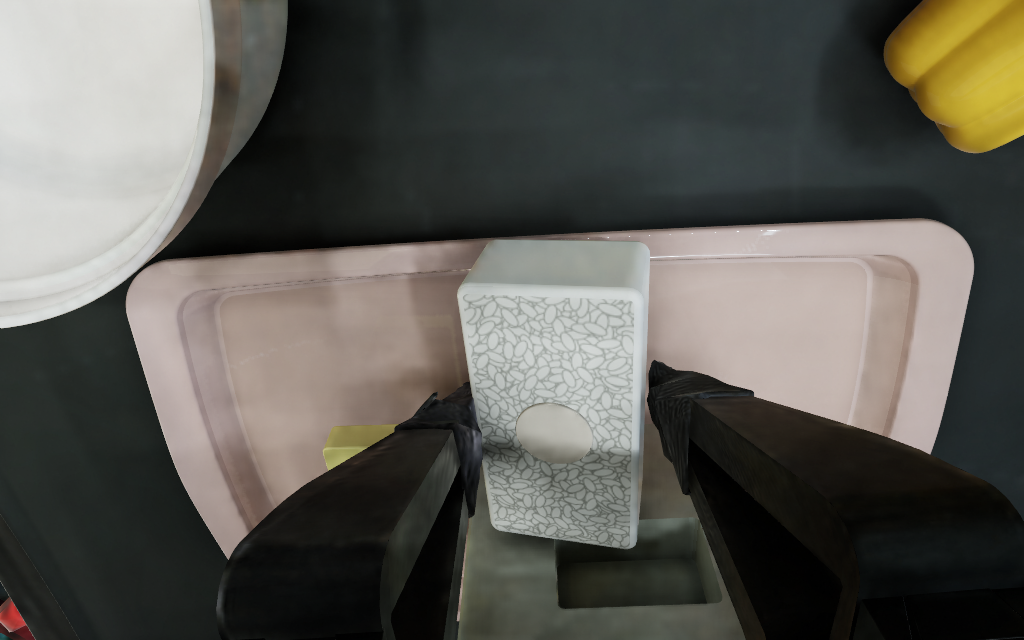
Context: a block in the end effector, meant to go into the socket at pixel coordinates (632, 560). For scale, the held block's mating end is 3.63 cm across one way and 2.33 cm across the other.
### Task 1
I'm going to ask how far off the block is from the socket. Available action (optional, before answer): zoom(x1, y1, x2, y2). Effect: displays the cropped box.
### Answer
zoom(290, 110, 820, 640)
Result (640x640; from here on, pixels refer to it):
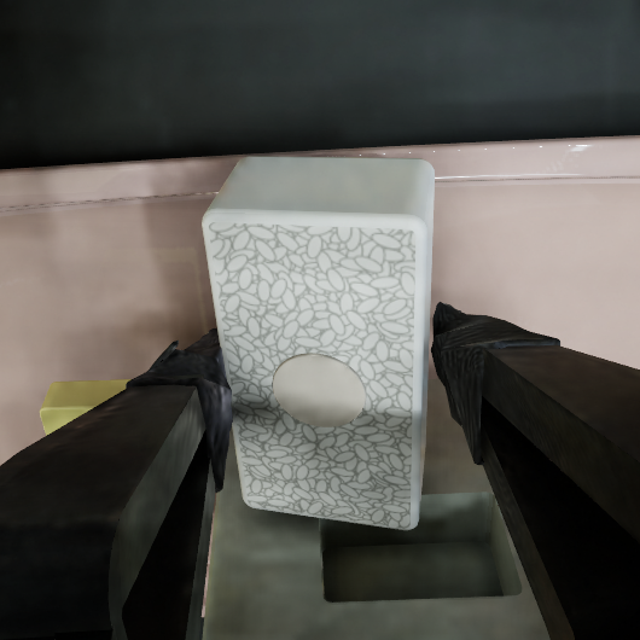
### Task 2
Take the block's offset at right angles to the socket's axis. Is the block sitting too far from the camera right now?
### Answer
Yes
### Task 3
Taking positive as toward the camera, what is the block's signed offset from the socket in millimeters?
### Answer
-13.7 mm
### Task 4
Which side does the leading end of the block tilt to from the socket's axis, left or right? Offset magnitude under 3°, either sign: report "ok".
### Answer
ok
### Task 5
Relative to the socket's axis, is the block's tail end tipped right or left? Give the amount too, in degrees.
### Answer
0°
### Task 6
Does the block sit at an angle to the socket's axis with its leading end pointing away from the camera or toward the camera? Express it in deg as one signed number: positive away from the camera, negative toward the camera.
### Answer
0
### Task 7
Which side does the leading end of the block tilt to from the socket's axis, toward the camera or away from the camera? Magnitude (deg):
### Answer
0°
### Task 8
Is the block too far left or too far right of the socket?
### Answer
left
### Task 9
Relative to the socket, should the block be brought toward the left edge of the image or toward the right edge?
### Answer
It should be brought toward the right edge.
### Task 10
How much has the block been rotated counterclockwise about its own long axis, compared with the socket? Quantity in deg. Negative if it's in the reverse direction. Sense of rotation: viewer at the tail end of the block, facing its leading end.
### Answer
-13
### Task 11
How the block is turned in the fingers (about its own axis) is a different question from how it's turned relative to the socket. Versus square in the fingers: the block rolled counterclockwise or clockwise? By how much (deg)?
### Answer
clockwise, 15°
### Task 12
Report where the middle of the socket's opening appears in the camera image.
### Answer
(413, 543)
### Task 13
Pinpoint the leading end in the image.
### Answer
(337, 479)
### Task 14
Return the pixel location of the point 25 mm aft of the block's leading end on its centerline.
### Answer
(332, 391)
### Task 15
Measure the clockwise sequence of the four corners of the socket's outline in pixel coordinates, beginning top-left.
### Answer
(317, 499), (493, 491), (524, 595), (322, 602)
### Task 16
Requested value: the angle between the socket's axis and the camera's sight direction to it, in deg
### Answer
38°
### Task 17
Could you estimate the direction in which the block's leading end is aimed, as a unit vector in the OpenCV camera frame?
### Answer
[0.09, 0.85, 0.51]
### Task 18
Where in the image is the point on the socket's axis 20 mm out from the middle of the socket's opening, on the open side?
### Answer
(414, 473)
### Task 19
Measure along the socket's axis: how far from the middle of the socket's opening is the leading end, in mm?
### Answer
2.9 mm
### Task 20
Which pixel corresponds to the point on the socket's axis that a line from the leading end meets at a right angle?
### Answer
(413, 534)
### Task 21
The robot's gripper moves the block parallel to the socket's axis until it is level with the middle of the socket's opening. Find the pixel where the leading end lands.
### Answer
(338, 488)
